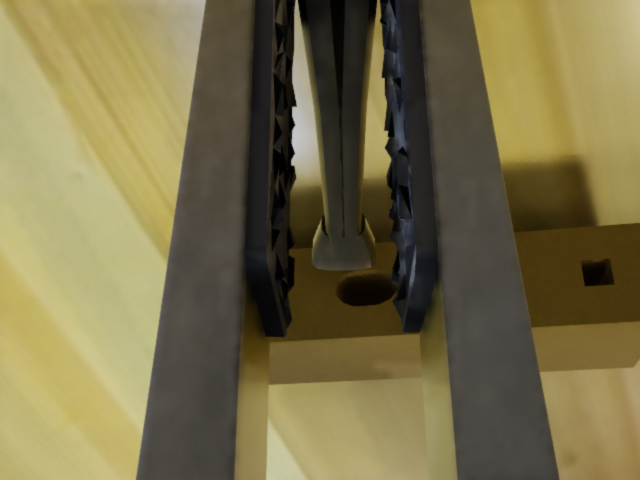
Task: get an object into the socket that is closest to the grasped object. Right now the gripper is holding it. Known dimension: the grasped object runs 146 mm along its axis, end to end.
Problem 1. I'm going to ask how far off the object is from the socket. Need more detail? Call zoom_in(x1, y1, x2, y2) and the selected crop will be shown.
zoom_in(210, 110, 510, 410)
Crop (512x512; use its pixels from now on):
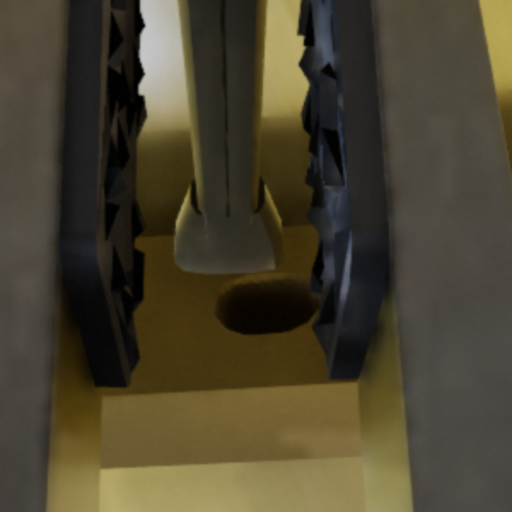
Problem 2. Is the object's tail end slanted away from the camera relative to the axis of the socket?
Yes
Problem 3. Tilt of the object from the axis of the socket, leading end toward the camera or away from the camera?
Toward
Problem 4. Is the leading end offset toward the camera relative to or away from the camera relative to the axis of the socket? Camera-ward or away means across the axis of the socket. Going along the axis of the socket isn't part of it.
Toward
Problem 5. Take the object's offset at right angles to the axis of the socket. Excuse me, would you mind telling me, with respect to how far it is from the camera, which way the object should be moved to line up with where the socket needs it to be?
Farther from the camera
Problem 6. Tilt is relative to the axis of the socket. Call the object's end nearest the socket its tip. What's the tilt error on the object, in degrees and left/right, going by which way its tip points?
11° left
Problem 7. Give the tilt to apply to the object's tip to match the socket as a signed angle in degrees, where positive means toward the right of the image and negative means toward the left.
+11°
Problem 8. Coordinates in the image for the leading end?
(229, 260)
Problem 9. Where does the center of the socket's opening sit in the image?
(266, 303)
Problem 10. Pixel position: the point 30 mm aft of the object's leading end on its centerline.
(225, 87)
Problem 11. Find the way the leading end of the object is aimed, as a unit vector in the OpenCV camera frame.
[0.04, 0.61, 0.79]
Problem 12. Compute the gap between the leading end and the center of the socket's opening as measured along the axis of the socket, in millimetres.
25.9 mm
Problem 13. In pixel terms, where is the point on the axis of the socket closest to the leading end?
(240, 225)
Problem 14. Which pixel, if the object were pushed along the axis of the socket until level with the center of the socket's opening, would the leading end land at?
(256, 334)
